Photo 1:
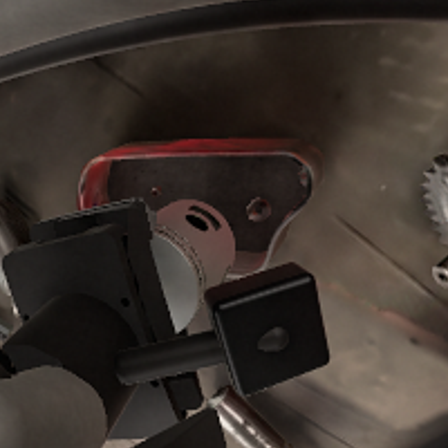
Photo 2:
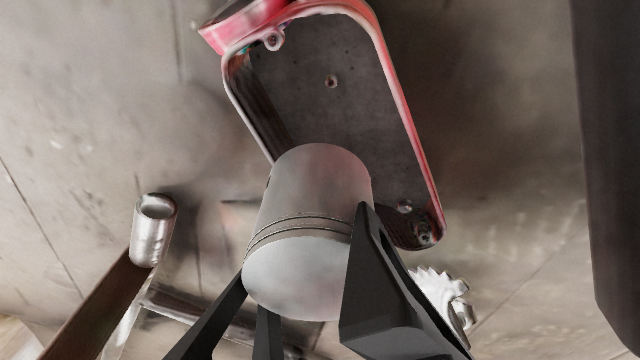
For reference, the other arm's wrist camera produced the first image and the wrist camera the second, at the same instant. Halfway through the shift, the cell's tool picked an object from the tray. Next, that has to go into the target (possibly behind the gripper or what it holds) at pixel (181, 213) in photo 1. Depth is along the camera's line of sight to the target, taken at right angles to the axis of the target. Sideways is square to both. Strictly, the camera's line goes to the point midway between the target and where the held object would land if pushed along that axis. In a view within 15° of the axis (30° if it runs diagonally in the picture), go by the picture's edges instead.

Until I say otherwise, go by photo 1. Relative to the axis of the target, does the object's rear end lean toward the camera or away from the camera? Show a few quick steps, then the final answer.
Leading end at (191, 245)
50 mm back along its center line: (162, 271)
If it were straight, that would be at (161, 275)
The difference has a component of 3.3 px toward the camera
At about 1.29 px/mm, that's 3.3 / 1.29 = 2.6 mm
Its rear end leans asin(2.6 / 50) = 3° that way, so its leading end points away from the camera
Answer: toward
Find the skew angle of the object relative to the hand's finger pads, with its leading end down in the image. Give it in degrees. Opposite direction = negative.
1
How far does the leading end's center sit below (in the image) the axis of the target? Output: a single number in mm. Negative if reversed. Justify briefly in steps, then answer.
Leading end at (191, 245), target at (181, 213)
Gap along the axis ≈ 3.2 mm
Pushed straight in, it lands at (192, 244)
Its miss has a component of 30.6 px down in the image
Scale that way ≈ 1.4 px/mm
Offset = 30.6 / 1.4 = 21.9 mm
Answer: 21.9
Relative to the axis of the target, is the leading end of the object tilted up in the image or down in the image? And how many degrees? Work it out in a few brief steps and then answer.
Leading end at (191, 245)
50 mm back along its center line: (162, 271)
If it were straight, that would be at (161, 275)
The difference has a component of 2.6 px up in the image
At about 1.6 px/mm, that's 2.6 / 1.6 = 1.6 mm
Its rear end leans asin(1.6 / 50) = 2° that way, so its leading end points down in the image
Answer: down, 2°
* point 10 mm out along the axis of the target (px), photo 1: (175, 217)
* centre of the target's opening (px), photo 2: (347, 165)
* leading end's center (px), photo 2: (319, 186)
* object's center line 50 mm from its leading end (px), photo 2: (315, 246)
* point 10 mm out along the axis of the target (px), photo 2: (347, 175)
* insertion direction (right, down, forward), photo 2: [0.10, -0.61, 0.78]
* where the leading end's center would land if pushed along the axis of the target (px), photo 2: (320, 183)
